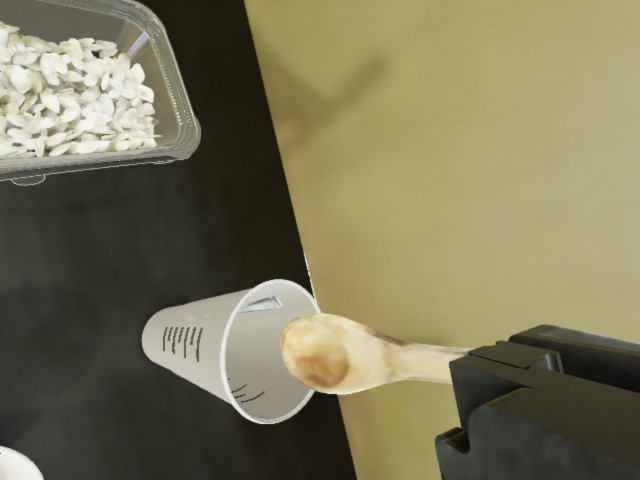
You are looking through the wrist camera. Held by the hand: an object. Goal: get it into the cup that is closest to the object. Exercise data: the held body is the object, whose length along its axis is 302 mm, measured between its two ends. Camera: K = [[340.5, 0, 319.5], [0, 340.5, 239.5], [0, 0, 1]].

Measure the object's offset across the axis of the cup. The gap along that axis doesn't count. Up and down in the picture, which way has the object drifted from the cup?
Down
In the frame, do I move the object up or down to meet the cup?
up
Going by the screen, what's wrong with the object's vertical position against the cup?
It's low
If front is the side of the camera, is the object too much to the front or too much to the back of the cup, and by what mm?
Too much to the front, 7.6 mm.
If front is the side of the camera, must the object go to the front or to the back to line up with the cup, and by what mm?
To the back, 7.6 mm.
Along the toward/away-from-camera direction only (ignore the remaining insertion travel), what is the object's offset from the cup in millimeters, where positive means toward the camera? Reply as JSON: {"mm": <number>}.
{"mm": 7.6}
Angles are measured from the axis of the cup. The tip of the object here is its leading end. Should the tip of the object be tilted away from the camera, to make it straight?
No
